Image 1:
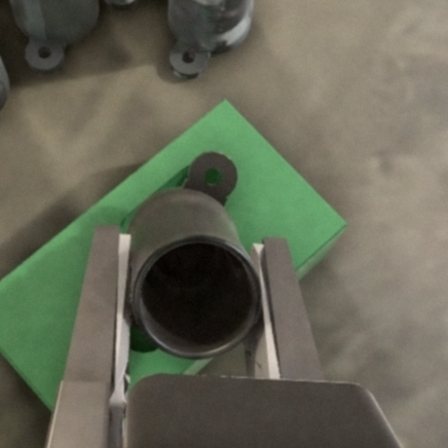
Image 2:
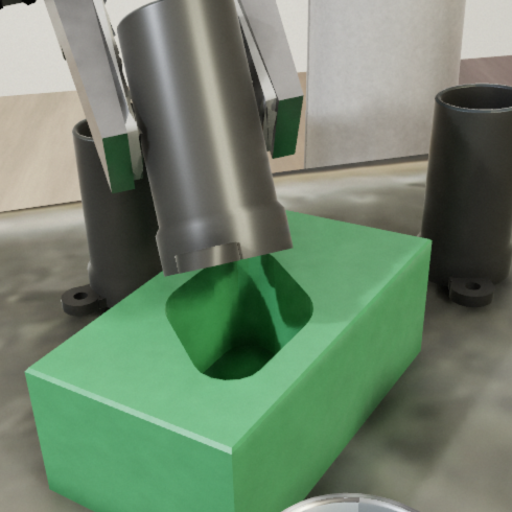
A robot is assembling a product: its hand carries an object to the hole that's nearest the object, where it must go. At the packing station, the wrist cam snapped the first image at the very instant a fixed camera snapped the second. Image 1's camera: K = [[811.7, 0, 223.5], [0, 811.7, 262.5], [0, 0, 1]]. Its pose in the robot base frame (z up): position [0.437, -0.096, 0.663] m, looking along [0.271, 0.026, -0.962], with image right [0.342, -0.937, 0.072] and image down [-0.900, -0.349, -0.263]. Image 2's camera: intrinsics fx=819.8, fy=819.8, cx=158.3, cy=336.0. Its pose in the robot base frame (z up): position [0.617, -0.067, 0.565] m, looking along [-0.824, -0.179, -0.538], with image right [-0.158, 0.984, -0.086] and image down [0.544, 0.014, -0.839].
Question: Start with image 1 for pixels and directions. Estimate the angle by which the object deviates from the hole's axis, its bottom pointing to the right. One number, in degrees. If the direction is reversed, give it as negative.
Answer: -4
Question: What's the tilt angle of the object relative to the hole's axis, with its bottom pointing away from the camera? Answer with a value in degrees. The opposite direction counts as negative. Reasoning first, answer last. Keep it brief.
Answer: Bottom at (180, 241)
30 mm back along its center line: (191, 276)
If it were straight, that would be at (183, 193)
The difference has a component of 76.2 px nearer to the camera
At about 5.29 px/mm, that's 76.2 / 5.29 = 14.4 mm
Its tail end leans asin(14.4 / 30) = 29° that way, so its bottom points further from the camera
=> 29
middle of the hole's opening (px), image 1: (172, 254)
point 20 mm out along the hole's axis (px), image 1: (173, 227)
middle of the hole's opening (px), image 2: (238, 306)
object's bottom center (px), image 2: (228, 262)
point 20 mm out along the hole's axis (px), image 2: (234, 208)
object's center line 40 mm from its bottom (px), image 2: (180, 41)
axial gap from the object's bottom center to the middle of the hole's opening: 9.7 mm
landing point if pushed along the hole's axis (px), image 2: (230, 308)
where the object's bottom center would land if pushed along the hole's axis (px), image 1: (179, 253)
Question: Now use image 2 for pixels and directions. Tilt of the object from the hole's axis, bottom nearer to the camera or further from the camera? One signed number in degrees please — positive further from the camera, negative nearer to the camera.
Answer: -27
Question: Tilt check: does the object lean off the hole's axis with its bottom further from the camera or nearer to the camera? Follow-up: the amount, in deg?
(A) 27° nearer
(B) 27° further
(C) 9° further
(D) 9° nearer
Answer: A
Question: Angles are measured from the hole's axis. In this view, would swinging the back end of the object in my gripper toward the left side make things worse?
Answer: Yes
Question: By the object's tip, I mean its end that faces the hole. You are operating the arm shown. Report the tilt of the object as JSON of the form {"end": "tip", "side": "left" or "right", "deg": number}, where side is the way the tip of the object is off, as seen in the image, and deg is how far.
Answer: {"end": "tip", "side": "right", "deg": 10}
